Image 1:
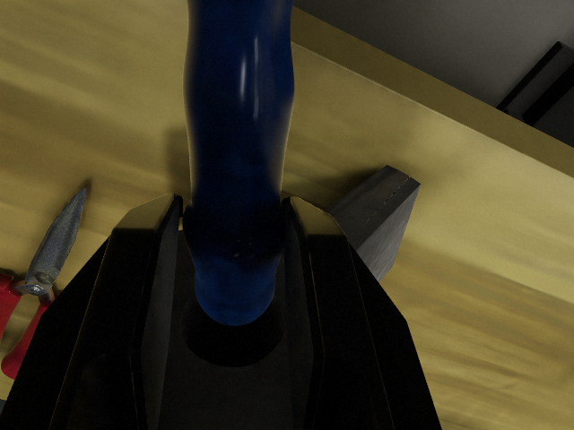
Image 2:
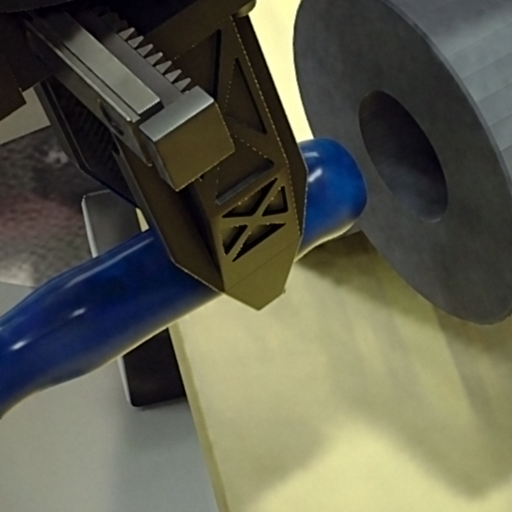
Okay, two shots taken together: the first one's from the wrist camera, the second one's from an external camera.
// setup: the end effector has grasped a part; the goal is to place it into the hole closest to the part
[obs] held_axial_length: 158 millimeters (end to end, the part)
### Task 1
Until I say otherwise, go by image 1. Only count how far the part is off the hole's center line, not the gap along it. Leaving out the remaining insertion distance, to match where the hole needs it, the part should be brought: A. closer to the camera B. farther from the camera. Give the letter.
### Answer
B
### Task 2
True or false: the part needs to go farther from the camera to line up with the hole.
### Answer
True
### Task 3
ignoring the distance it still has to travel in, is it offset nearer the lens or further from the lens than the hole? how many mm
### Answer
nearer the lens, 3 mm
